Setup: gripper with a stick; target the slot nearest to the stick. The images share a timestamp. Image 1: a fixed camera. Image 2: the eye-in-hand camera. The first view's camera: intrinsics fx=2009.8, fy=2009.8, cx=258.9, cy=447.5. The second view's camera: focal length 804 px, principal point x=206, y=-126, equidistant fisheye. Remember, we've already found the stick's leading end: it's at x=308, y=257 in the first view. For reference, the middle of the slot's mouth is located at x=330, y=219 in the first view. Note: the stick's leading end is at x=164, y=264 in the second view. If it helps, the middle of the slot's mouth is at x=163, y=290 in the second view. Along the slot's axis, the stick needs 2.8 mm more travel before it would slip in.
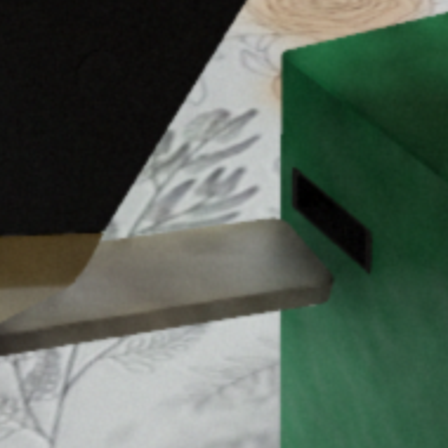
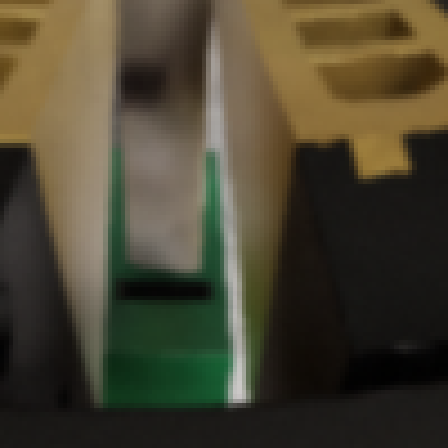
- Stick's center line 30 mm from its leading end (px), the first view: x=76, y=292
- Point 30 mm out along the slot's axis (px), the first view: x=95, y=284
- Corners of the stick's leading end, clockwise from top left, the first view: x=283, y=214, x=340, y=281, x=335, y=302, x=278, y=235
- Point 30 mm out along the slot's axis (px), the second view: x=166, y=168
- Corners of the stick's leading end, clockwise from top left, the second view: x=130, y=254, x=201, y=262, x=199, y=274, x=127, y=265
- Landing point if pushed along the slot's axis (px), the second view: x=164, y=274
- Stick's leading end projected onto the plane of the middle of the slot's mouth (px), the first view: x=329, y=251

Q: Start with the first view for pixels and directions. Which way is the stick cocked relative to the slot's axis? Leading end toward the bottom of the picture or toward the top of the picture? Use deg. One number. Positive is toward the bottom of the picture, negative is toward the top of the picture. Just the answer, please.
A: 6

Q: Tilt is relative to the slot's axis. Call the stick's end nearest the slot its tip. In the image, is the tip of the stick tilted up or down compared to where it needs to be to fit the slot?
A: down

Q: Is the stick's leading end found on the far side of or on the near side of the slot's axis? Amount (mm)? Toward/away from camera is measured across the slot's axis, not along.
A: Far side, 2.5 mm

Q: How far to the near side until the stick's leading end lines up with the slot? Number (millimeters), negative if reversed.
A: 2.5

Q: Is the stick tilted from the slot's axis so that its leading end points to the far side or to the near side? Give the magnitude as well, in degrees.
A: Far side, 6°

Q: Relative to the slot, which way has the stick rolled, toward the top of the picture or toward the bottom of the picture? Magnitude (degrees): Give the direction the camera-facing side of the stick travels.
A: Down, 9°

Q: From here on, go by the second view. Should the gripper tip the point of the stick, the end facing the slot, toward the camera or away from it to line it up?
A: Toward the camera

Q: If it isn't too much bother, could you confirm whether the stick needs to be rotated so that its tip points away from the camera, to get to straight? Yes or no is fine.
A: No
